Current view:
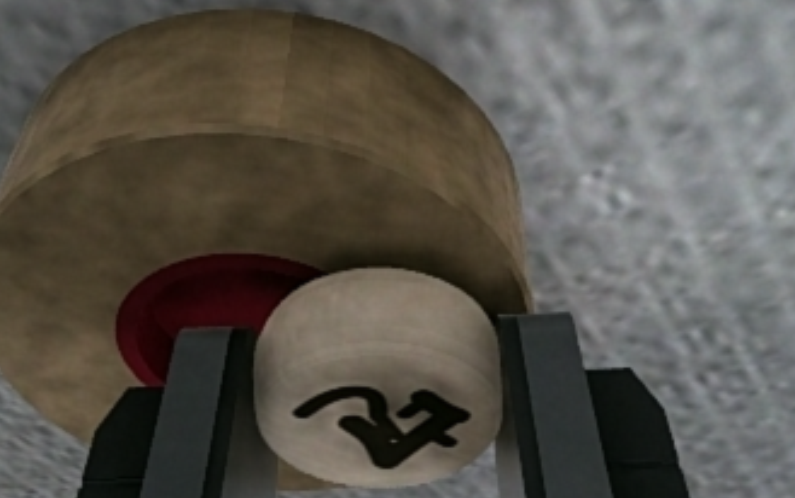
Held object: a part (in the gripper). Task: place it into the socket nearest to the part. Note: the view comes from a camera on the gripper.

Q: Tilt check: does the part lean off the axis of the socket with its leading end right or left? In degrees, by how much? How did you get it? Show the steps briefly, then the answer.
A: Leading end at [378, 338]
10 mm back along its center line: [378, 419]
If it were straight, that would be at [376, 419]
The difference has a component of 1.5 px right
At about 10.4 px/mm, that's 1.5 / 10.4 = 0.1 mm
Its tail end leans asin(0.1 / 10) = 1° that way, so its leading end points left
Answer: Left, 1 degree

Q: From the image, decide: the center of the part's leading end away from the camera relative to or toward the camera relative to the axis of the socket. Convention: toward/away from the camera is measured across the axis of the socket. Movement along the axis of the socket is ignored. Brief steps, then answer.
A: Leading end at [378, 338], socket at [253, 348]
Gap along the axis ≈ 4.5 mm
Pushed straight in, it lands at [379, 305]
Its miss has a component of 52.6 px toward the camera
Scale that way ≈ 5.88 px/mm
Offset = 52.6 / 5.88 = 8.9 mm
Answer: Toward

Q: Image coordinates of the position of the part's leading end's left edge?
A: [263, 330]

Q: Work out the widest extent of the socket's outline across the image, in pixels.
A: 235 px

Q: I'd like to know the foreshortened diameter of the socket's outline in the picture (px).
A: 146 px

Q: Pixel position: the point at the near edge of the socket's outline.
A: [254, 268]

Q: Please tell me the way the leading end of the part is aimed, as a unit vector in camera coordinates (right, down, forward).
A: [0.02, -0.74, 0.67]
